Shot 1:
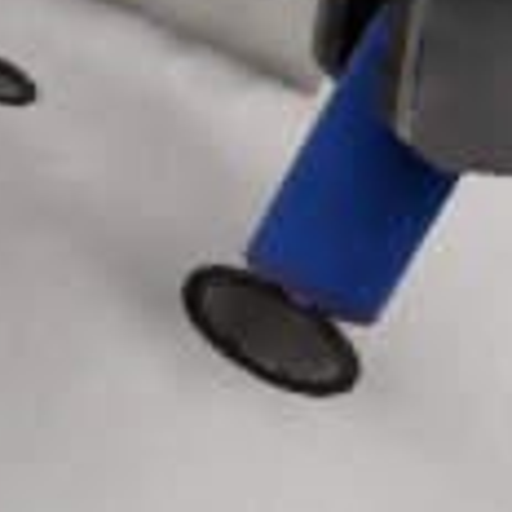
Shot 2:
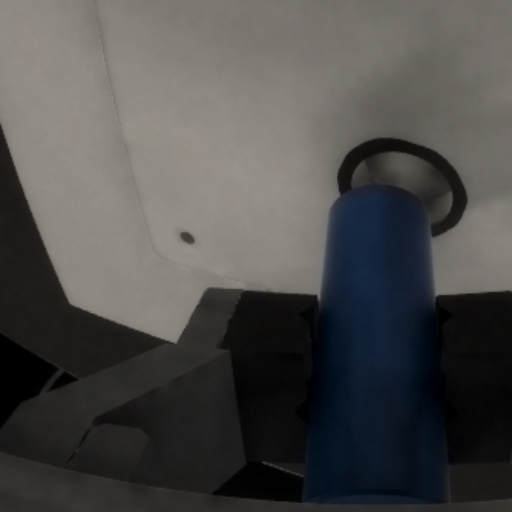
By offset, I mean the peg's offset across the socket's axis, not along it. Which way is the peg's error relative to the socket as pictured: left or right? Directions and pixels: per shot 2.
Left
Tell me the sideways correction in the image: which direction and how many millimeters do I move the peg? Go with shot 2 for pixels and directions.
Right, 2 mm
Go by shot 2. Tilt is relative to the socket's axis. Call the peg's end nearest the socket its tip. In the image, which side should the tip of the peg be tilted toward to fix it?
Right
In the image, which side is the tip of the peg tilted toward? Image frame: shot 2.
Left
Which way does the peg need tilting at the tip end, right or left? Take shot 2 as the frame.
Right
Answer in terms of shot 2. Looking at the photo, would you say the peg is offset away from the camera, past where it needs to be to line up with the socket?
Yes
